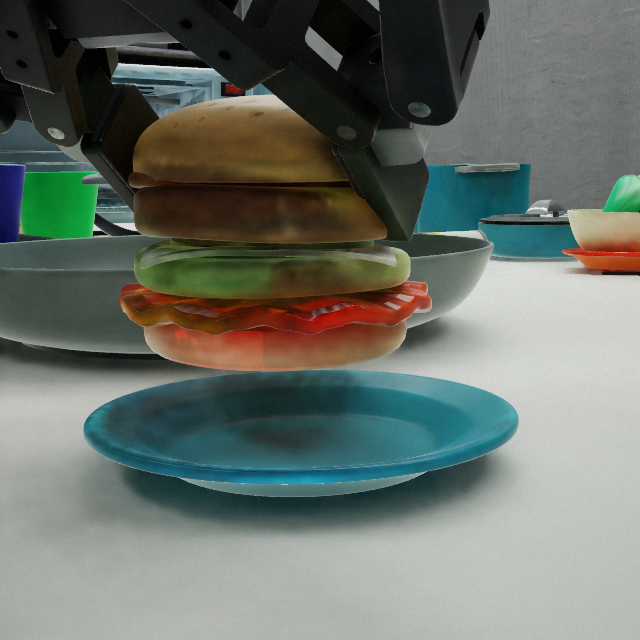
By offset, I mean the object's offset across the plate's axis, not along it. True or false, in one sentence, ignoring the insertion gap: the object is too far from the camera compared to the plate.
True, it is too far from the camera.
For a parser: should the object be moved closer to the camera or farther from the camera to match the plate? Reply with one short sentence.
It should be moved closer to the camera.
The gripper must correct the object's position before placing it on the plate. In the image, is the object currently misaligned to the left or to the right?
To the left
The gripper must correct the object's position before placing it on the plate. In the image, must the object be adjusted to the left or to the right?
To the right
